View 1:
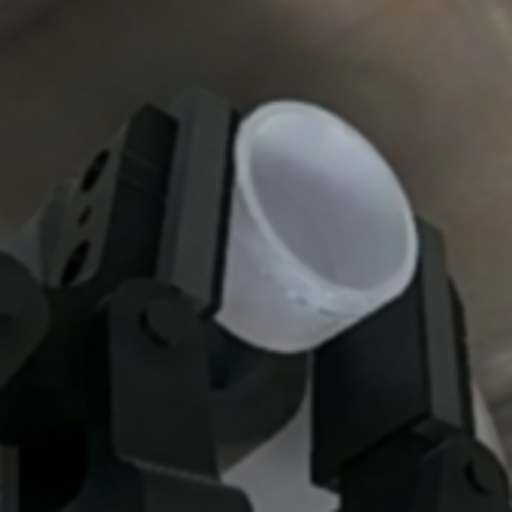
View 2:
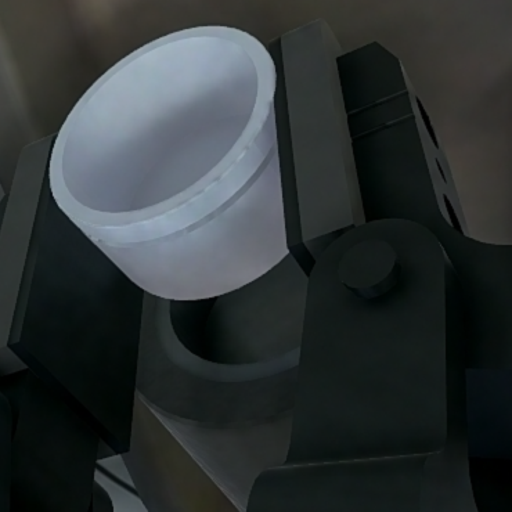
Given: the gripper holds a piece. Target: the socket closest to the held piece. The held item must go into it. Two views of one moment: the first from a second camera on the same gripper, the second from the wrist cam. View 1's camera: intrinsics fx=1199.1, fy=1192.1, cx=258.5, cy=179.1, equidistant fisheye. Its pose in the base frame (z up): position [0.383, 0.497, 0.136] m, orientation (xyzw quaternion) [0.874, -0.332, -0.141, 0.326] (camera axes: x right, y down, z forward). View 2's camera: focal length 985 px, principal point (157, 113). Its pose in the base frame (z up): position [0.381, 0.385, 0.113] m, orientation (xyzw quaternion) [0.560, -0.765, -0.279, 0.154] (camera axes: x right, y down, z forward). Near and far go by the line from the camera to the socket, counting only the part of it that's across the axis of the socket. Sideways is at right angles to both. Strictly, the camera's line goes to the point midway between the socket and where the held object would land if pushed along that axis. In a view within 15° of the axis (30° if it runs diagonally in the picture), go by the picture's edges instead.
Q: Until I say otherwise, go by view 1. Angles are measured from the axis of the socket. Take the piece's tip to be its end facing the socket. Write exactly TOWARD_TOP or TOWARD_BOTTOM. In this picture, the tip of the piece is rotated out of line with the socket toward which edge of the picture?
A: TOWARD_TOP
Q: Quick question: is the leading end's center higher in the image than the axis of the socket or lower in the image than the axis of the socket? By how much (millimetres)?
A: Lower, 2.8 mm
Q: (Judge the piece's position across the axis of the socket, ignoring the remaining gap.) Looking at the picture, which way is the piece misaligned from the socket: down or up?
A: Down
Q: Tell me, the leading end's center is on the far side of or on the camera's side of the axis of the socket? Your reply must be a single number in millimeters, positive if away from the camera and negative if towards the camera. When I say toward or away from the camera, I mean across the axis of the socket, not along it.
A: -2.0
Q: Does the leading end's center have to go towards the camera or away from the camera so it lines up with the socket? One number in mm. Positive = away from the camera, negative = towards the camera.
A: +2.0
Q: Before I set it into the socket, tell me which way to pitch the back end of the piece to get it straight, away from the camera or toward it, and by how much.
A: Away from the camera by 6°
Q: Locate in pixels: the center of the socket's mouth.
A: (182, 297)
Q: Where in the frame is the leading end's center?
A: (255, 256)
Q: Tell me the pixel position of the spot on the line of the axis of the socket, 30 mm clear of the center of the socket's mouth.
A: (307, 180)
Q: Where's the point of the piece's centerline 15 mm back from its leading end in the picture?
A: (323, 204)
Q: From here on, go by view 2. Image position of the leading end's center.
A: (221, 201)
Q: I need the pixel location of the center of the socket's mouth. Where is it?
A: (267, 269)
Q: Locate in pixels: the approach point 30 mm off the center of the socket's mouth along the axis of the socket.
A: (161, 115)
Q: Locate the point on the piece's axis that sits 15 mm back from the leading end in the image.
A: (163, 128)
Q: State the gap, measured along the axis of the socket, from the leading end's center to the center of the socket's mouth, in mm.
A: 16.5 mm
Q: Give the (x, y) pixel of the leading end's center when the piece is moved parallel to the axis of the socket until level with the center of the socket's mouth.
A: (277, 282)
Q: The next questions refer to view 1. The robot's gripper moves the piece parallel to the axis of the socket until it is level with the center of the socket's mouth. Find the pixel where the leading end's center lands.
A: (188, 317)
